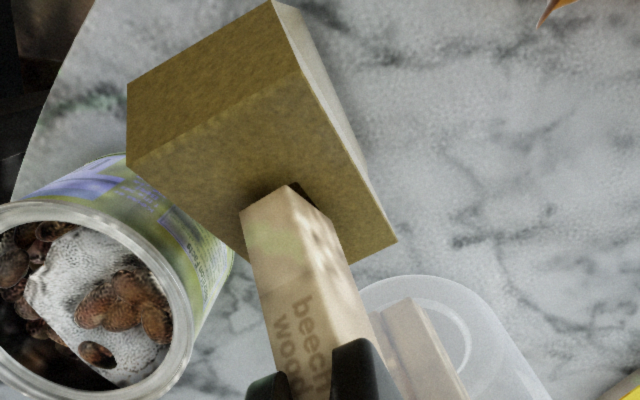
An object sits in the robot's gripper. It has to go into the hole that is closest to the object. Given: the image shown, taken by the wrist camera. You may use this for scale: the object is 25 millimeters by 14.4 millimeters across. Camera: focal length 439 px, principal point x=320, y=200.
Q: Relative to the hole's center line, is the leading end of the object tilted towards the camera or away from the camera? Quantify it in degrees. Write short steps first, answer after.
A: Leading end at x=287, y=215
30 mm back along its center line: x=321, y=323
If it were straight, that would be at x=317, y=319
The difference has a component of 5.9 px away from the camera
At about 1.91 px/mm, that's 5.9 / 1.91 = 3.1 mm
Its back end leans asin(3.1 / 30) = 6° that way, so its leading end points towards the camera
Final answer: Towards, 6°

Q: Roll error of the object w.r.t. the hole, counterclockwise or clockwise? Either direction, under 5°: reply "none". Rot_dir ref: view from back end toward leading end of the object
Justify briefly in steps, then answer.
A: Across its leading end, its midline runs from x=265, y=228 to x=310, y=202
Matched to the hole, that would run from x=263, y=227 to x=312, y=203
So it's rolled about 7° counterclockwise
Final answer: Counterclockwise

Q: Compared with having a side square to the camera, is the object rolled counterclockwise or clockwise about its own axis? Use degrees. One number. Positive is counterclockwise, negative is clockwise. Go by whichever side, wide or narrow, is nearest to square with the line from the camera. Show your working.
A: Across its leading end, its midline runs from x=265, y=228 to x=310, y=202
Square to the camera, that would run from x=261, y=224 to x=313, y=207
So it's rolled about 23° counterclockwise
Final answer: 23

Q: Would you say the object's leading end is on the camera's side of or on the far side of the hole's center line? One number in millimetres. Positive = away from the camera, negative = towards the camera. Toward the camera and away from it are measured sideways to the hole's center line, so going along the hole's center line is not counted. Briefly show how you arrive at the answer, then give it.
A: Leading end at x=287, y=215, hole at x=290, y=222
Gap along the axis ≈ 3.0 mm
Pushed straight in, it lands at x=285, y=207
Its miss has a component of 15.9 px towards the camera
Scale that way ≈ 2.28 px/mm
Offset = 15.9 / 2.28 = 7.0 mm
Final answer: -7.0
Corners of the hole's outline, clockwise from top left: x=238, y=211, x=296, y=180, x=336, y=231, x=286, y=256
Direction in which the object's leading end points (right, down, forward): [-0.29, -0.79, 0.54]
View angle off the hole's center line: 53°
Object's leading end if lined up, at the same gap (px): x=293, y=230
